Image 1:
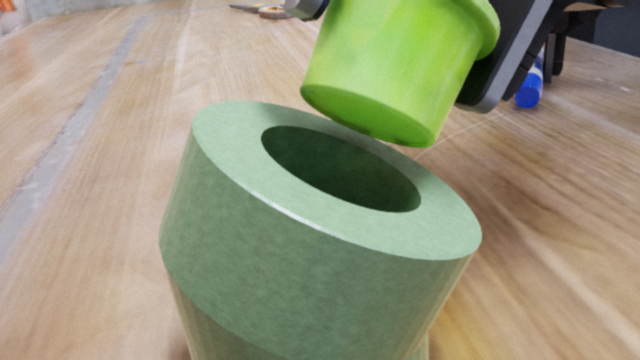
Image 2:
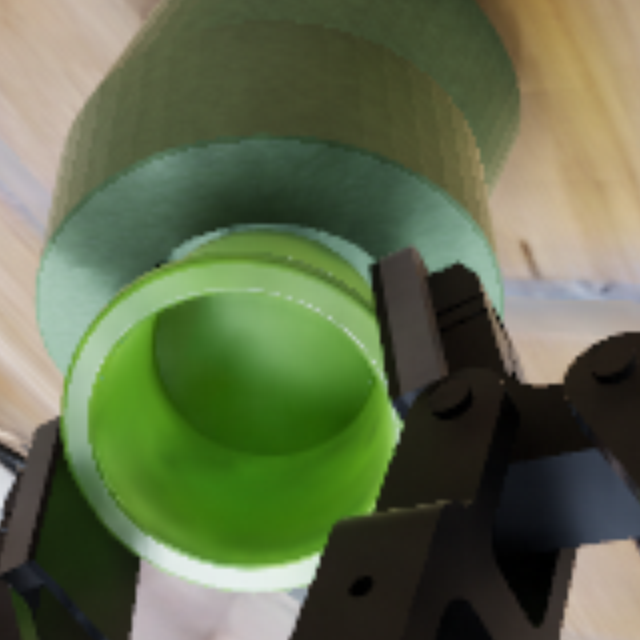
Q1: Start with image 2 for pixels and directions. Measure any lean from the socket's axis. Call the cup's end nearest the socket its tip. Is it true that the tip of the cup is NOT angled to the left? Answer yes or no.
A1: yes
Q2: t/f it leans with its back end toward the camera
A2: true
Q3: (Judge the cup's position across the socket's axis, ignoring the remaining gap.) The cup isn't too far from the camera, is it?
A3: No, it isn't.
